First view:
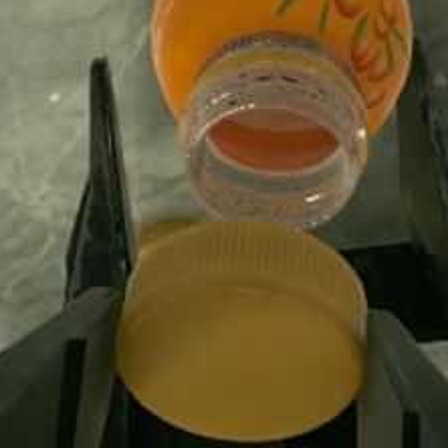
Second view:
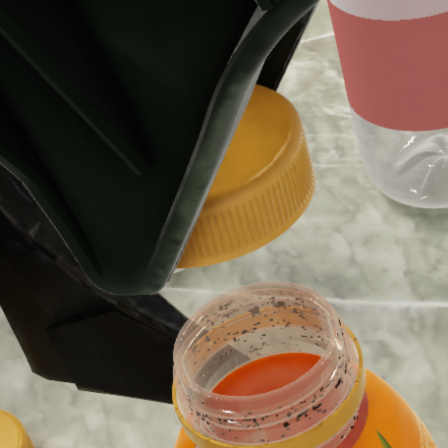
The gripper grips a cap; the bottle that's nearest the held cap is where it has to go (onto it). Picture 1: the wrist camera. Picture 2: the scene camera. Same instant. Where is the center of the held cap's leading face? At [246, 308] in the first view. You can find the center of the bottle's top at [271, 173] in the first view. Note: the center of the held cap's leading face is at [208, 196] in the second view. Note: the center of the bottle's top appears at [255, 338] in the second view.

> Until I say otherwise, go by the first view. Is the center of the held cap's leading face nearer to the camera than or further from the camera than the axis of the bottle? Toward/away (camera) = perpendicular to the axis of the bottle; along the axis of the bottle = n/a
Further
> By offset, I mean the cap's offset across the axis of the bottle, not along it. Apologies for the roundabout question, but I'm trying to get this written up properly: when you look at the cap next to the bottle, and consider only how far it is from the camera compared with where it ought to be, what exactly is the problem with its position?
It's too far from the camera
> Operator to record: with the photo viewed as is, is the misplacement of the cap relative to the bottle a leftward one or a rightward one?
Leftward
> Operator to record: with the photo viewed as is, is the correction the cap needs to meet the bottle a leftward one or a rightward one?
Rightward
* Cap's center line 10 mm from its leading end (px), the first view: [241, 355]
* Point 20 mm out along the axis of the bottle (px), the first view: [265, 242]
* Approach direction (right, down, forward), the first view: [0.02, -0.60, 0.80]
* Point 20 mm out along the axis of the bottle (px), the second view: [231, 264]
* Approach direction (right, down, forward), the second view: [0.20, 0.72, 0.67]
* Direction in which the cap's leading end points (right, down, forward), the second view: [0.19, 0.72, 0.66]
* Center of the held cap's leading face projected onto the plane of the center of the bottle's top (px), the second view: [251, 329]
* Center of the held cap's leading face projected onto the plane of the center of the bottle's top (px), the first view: [259, 179]
